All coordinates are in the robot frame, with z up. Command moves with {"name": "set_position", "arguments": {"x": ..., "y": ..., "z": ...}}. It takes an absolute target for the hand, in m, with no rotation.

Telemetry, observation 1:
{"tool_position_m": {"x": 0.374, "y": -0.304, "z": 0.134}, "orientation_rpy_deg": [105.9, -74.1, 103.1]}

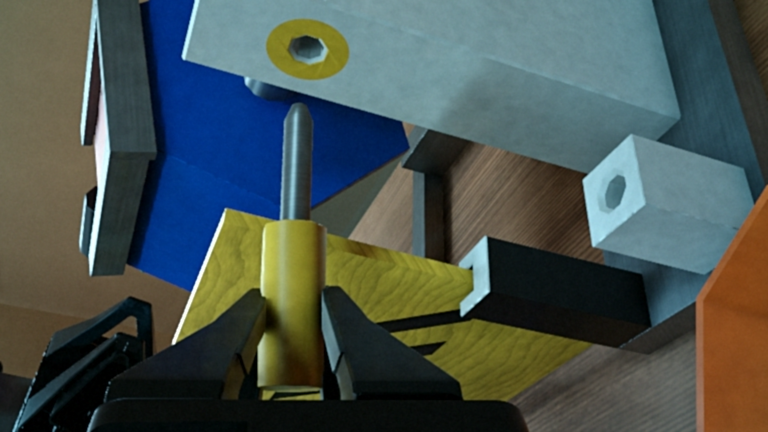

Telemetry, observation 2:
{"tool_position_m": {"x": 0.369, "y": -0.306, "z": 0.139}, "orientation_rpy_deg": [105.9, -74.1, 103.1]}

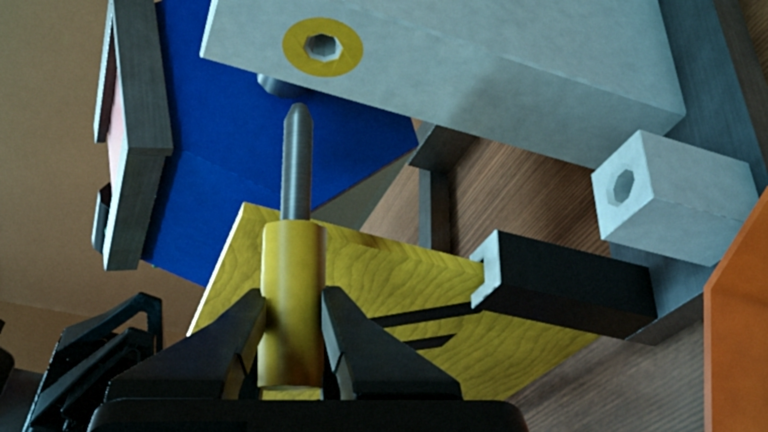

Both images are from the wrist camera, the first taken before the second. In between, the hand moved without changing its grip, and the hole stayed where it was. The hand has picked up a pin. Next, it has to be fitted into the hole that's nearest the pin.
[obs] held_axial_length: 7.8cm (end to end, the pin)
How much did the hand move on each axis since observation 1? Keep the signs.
{"x": -0.005, "y": -0.002, "z": 0.005}
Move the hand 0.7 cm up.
{"name": "set_position", "arguments": {"x": 0.369, "y": -0.306, "z": 0.146}}
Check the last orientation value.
[105.9, -74.1, 103.1]
